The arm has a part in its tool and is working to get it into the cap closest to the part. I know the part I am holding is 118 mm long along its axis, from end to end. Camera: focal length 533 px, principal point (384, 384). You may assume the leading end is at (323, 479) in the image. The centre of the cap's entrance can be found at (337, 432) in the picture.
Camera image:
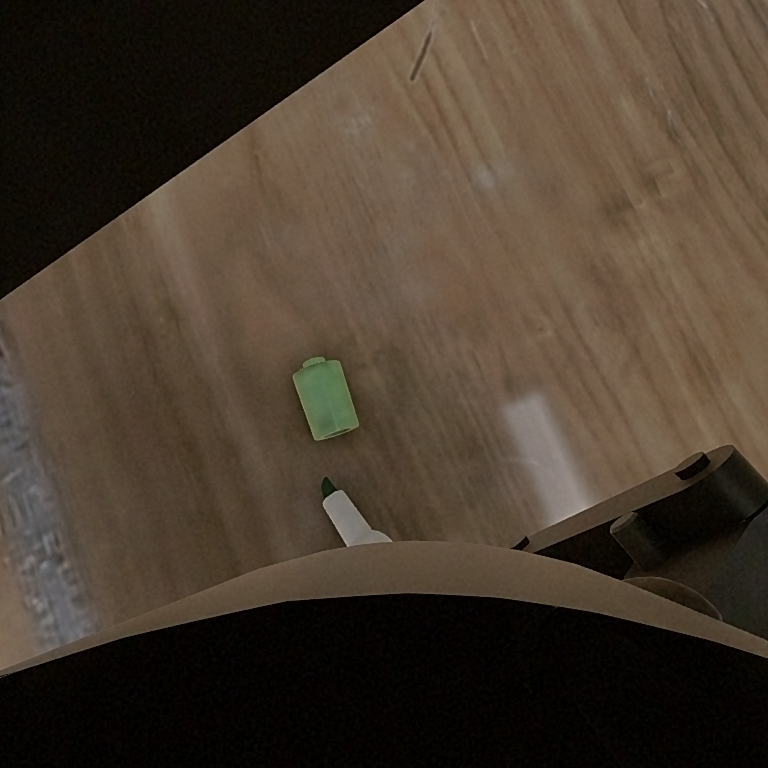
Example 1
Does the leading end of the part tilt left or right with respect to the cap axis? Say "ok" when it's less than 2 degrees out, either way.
left
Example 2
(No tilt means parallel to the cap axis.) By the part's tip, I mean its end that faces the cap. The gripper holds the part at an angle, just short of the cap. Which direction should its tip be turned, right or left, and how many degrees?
Right, 15 degrees
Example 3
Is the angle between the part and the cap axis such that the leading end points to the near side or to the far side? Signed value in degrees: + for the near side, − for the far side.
-16
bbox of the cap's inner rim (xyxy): [323, 428, 350, 437]
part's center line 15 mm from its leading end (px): (348, 516)
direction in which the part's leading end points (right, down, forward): [-0.57, -0.73, 0.37]
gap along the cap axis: 0.0130 m
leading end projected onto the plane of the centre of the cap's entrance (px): (311, 441)
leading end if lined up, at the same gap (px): (349, 470)
